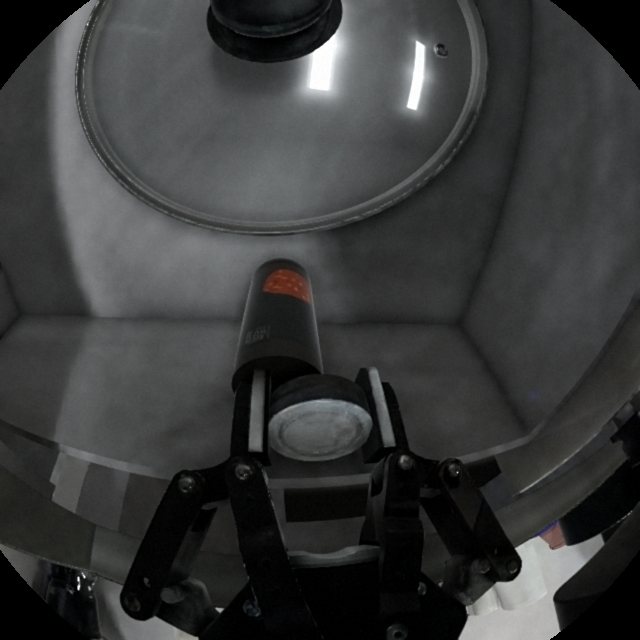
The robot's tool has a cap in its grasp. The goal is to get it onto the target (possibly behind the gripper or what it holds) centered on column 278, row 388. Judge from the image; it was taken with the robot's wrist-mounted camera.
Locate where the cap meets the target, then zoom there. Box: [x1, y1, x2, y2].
[150, 280, 430, 560]
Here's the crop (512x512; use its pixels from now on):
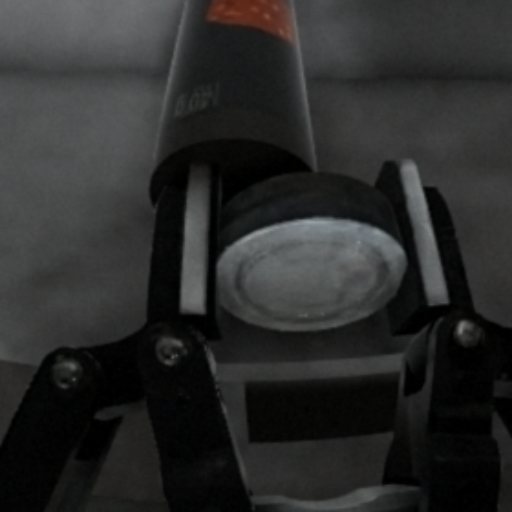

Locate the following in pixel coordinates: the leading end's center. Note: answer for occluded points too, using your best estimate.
[305, 237]

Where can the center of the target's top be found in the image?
[234, 199]

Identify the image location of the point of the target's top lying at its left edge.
[149, 200]

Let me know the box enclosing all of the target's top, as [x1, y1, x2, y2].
[148, 138, 320, 245]

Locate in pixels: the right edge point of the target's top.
[320, 195]

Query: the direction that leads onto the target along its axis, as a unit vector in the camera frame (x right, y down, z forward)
[-0.10, -0.60, 0.79]

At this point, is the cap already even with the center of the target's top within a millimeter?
No

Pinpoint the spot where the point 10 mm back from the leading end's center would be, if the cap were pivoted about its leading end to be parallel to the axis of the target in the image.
[309, 276]

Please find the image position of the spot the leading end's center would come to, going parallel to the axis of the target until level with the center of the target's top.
[301, 198]

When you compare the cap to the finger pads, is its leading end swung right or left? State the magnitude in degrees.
Right, 0.6°

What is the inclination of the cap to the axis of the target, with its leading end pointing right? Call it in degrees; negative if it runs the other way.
0.5

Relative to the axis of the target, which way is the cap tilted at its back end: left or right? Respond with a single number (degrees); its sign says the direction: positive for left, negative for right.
0.5

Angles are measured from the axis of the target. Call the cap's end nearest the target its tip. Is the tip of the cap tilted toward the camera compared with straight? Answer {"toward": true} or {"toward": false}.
{"toward": false}

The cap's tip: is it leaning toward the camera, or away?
away

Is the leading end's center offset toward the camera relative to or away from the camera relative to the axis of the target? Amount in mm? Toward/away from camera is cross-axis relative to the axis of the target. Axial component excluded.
Away, 0.8 mm

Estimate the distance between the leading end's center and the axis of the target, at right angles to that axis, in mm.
15.7 mm
